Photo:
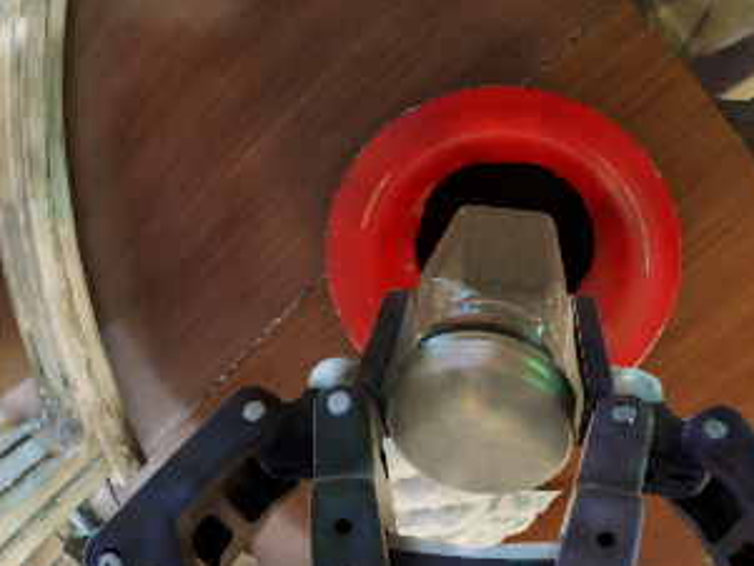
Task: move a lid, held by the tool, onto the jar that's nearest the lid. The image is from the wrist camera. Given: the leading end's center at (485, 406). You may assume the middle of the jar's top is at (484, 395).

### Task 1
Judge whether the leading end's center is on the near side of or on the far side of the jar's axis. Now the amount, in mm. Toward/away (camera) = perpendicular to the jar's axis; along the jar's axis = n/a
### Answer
0.3 mm to the far side

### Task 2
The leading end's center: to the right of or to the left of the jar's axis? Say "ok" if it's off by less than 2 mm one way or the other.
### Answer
ok

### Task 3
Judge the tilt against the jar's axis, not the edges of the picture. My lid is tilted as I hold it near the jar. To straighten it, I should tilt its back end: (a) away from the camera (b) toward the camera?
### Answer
b

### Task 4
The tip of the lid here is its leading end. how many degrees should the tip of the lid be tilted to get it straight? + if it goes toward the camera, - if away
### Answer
-6°

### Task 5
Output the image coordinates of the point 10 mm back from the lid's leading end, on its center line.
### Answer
(482, 434)

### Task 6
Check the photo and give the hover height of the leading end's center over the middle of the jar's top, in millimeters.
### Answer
4.3

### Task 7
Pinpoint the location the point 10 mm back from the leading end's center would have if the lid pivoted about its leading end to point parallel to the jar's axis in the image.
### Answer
(482, 431)

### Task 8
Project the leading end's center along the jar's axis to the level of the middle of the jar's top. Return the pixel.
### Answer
(486, 396)
